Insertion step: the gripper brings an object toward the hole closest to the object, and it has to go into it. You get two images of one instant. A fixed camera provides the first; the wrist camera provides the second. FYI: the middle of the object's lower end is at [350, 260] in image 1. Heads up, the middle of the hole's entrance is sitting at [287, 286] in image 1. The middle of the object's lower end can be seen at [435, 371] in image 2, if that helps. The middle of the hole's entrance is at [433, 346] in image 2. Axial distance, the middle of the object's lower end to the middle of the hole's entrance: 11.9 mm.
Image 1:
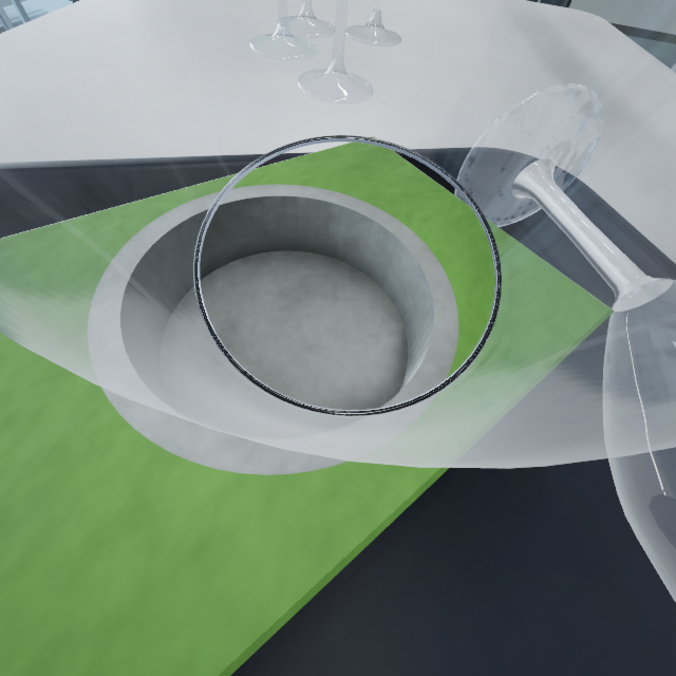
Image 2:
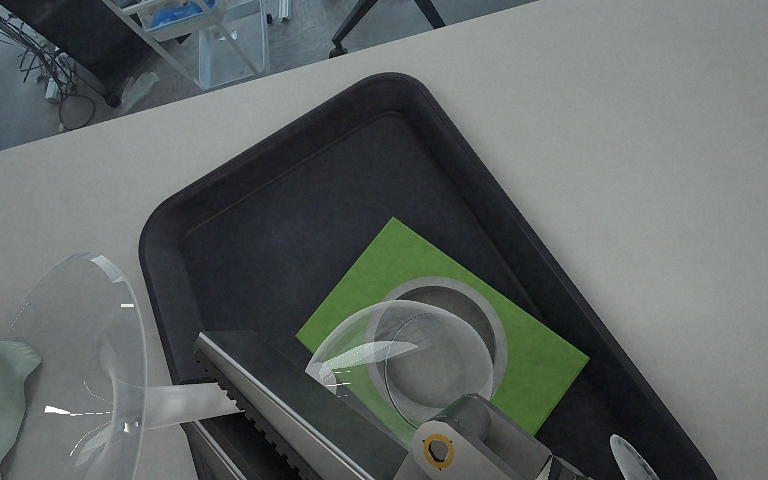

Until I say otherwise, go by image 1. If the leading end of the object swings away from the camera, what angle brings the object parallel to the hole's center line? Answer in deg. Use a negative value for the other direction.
-18
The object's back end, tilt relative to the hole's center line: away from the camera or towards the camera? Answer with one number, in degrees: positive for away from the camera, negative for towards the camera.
-18
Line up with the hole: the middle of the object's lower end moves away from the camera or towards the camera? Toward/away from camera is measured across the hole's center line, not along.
away
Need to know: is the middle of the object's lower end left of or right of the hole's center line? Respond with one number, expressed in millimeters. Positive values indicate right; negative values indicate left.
15.3
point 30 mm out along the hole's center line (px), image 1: [280, 176]
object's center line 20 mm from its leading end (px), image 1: [361, 203]
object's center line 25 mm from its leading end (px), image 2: [417, 373]
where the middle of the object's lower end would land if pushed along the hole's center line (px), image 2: [437, 370]
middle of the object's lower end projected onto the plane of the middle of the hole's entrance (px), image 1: [344, 293]
